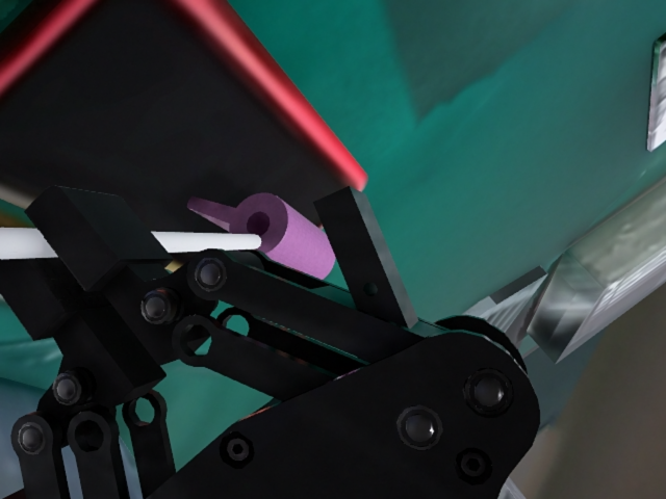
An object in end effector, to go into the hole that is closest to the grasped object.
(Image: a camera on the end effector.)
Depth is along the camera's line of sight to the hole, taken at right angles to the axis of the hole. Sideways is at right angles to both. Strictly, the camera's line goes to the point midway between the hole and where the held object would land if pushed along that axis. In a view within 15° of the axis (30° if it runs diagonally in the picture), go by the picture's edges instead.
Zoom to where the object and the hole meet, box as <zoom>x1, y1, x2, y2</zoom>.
<zoom>180, 180, 300, 300</zoom>
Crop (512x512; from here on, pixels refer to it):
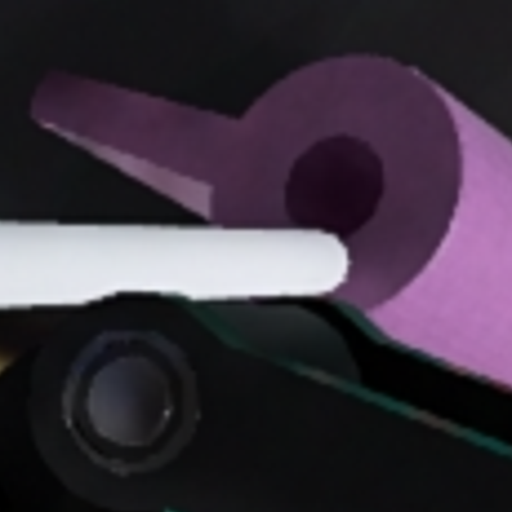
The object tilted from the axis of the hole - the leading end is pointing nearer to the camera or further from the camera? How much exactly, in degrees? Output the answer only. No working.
Further, 18 degrees
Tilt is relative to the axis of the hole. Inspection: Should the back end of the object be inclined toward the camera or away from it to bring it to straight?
The back end should be inclined 18° away from the camera.
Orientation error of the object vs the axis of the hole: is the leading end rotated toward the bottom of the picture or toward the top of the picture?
Up
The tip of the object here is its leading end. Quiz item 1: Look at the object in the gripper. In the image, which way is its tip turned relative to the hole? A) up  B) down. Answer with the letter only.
A
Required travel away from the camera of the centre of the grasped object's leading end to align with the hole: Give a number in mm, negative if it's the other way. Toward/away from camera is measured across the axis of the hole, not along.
4
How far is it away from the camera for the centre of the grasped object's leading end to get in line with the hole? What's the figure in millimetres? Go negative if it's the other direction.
4
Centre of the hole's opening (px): (334, 187)
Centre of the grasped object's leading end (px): (321, 262)
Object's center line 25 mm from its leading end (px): (201, 263)
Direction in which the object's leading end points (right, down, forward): [0.20, -0.01, 0.98]
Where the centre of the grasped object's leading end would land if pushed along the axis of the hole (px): (331, 268)
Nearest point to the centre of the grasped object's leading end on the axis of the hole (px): (323, 181)
